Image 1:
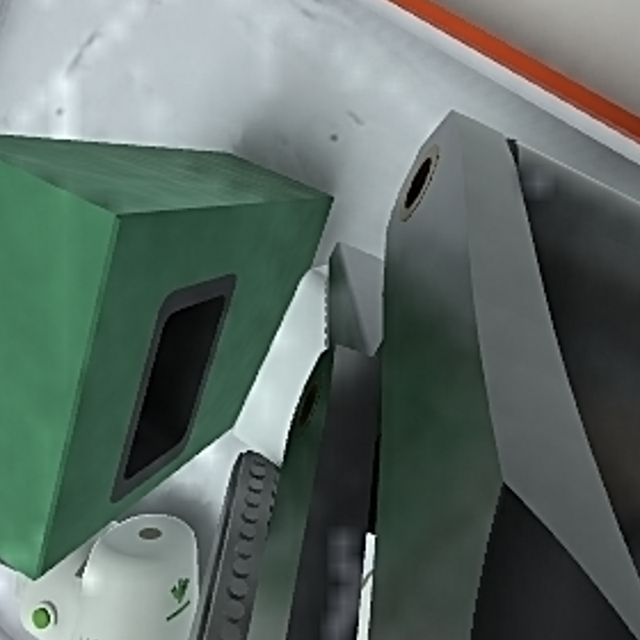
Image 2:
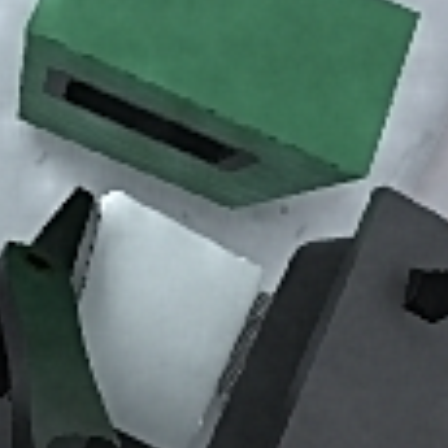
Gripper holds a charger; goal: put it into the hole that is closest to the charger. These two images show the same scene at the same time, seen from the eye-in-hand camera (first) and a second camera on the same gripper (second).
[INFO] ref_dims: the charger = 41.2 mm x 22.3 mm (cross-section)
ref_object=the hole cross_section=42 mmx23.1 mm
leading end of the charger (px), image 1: (288, 344)
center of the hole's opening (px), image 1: (176, 385)
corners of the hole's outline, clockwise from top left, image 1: (166, 314), (228, 292), (184, 440), (121, 484)
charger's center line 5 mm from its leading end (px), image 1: (306, 356)
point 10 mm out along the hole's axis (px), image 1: (213, 405)
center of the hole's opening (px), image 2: (147, 124)
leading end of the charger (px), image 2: (182, 232)
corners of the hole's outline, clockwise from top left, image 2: (69, 77), (241, 152), (214, 164), (61, 98)
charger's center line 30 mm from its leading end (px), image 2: (125, 349)
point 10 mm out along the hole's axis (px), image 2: (131, 162)
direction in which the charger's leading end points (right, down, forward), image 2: [0.44, -0.85, 0.29]
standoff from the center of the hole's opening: 20 mm
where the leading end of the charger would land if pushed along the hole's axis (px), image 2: (210, 158)
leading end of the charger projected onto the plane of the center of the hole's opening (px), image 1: (212, 307)
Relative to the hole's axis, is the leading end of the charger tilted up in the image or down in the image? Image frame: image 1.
up
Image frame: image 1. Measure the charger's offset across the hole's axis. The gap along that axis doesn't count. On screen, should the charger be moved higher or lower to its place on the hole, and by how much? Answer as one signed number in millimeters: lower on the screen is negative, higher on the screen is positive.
-19 mm
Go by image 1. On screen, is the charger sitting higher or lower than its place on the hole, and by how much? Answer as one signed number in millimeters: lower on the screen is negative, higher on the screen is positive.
+19 mm
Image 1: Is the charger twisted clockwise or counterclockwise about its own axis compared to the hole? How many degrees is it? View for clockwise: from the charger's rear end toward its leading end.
clockwise, 1.2°
